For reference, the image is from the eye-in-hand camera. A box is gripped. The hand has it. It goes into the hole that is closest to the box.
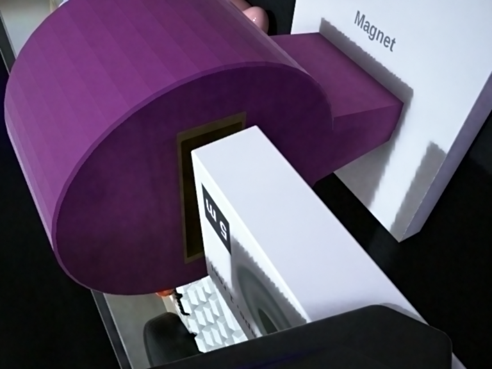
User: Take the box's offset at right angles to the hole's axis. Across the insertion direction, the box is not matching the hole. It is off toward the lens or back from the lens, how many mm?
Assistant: Toward the lens, 9.3 mm.
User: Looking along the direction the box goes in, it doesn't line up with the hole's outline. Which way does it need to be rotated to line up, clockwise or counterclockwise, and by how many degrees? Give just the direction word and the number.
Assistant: clockwise 4
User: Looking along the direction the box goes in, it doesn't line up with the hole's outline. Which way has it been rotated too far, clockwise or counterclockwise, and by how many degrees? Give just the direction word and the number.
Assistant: counterclockwise 4
